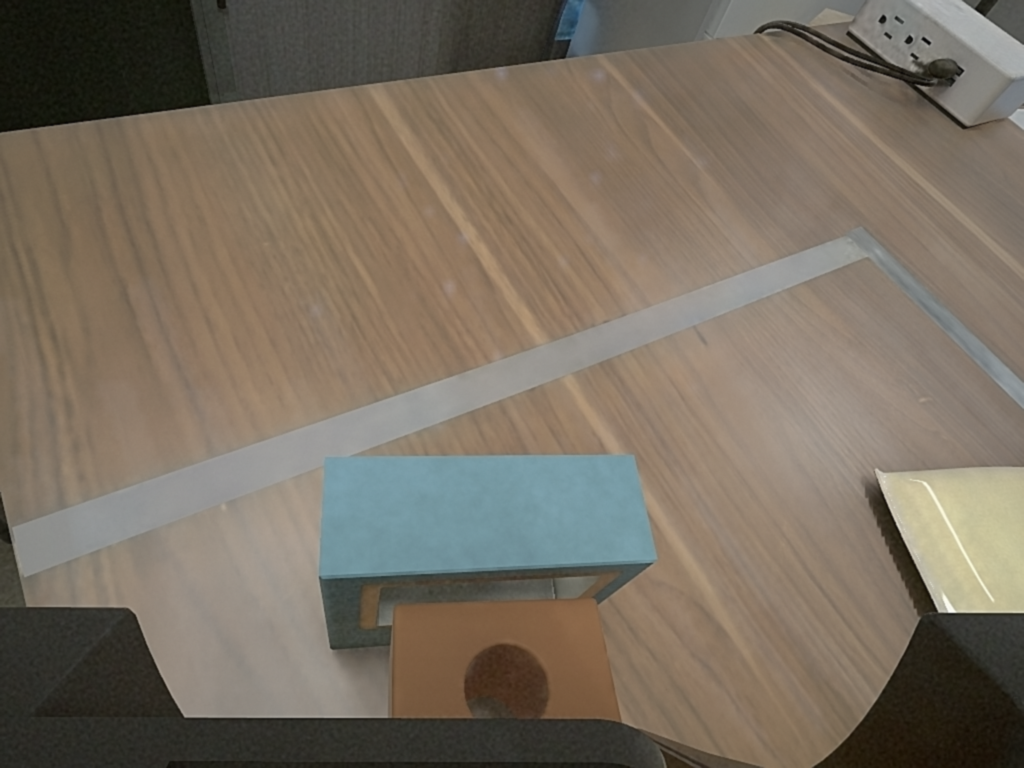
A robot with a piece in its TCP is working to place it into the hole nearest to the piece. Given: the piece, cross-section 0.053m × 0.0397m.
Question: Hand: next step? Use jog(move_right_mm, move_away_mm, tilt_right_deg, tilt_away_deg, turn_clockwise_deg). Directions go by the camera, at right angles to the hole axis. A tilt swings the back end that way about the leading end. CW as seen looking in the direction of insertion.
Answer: jog(-0.9, -0.6, 0, 12, 1)
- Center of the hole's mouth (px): [482, 602]
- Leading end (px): [487, 631]
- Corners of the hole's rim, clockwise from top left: [380, 587], [603, 575], [558, 613], [375, 626]
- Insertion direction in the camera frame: [-0.11, -0.85, 0.52]
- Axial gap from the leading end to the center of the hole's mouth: 7.7 mm
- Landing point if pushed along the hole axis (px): [485, 602]
